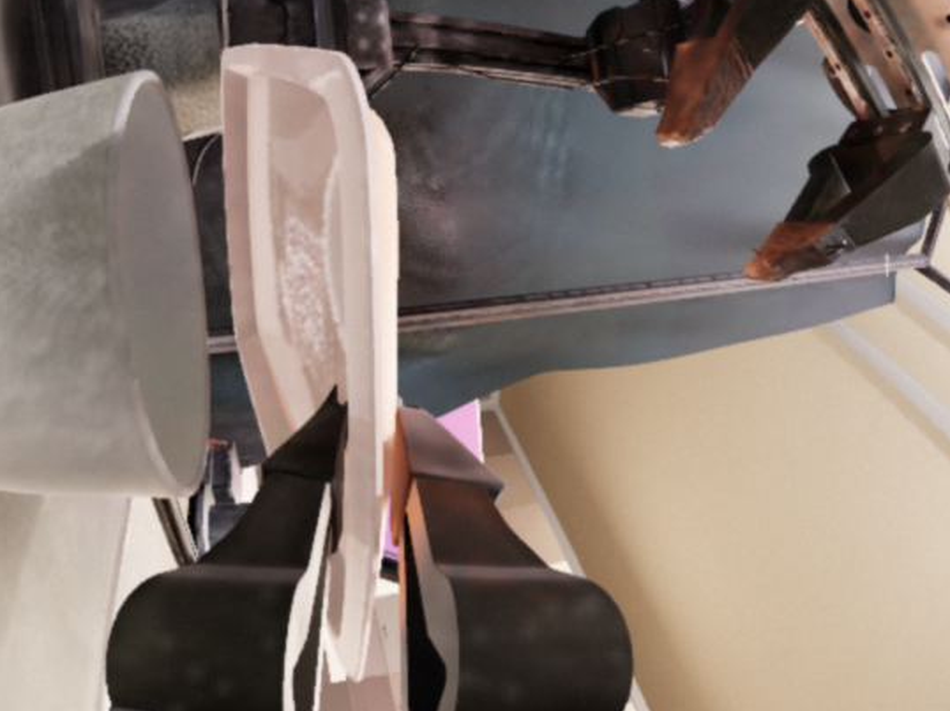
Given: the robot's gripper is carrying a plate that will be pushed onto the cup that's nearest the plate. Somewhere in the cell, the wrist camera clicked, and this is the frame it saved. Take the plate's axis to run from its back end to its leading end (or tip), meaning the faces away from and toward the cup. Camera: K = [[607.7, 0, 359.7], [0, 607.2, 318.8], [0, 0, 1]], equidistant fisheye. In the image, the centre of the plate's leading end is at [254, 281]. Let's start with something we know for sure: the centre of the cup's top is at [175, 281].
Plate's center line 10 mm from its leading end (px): [285, 278]
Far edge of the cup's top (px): [204, 279]
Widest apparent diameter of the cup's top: 432 px
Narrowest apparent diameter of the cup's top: 84 px
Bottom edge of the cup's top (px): [203, 486]
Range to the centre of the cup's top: 18.0 cm
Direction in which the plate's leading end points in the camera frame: [-0.95, 0.11, -0.28]
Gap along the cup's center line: 22.2 mm
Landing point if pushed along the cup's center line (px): [187, 288]
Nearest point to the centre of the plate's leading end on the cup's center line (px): [250, 273]
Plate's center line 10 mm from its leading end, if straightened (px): [285, 278]
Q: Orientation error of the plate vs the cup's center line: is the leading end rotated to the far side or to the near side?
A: Near side
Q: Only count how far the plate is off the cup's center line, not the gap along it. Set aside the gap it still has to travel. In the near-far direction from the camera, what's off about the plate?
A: It's too far from the camera.
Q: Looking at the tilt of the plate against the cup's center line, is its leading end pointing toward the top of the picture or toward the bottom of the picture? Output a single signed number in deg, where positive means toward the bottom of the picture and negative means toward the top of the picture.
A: 0
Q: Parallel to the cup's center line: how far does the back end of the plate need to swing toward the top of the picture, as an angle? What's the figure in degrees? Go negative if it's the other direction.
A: 0
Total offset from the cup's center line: 20.1 mm
